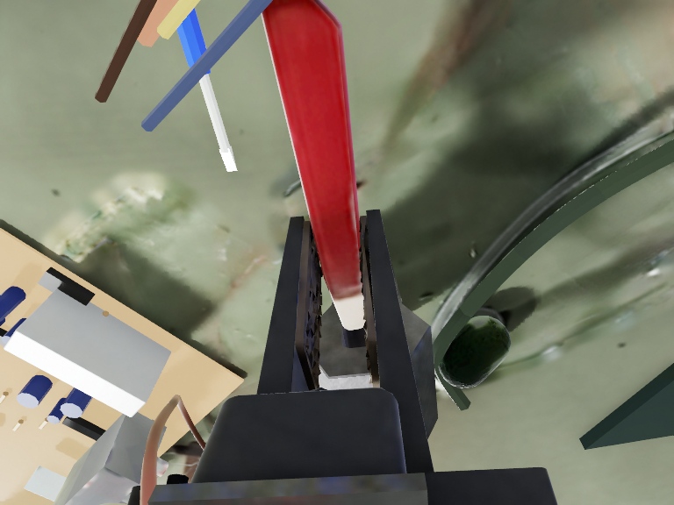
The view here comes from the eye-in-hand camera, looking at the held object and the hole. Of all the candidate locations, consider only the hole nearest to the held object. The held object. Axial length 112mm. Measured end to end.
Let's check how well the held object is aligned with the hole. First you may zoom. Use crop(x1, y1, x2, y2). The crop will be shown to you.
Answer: crop(270, 170, 480, 380)
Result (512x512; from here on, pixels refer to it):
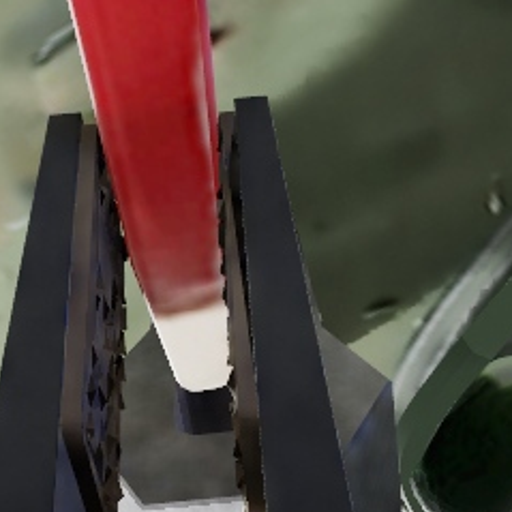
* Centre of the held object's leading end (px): (207,367)
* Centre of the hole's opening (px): (228,396)
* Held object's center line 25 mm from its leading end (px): (179,220)
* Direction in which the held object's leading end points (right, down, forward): [0.17, 0.85, 0.50]
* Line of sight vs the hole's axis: 51 degrees
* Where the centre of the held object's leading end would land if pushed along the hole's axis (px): (213,400)
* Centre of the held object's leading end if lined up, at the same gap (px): (222,363)
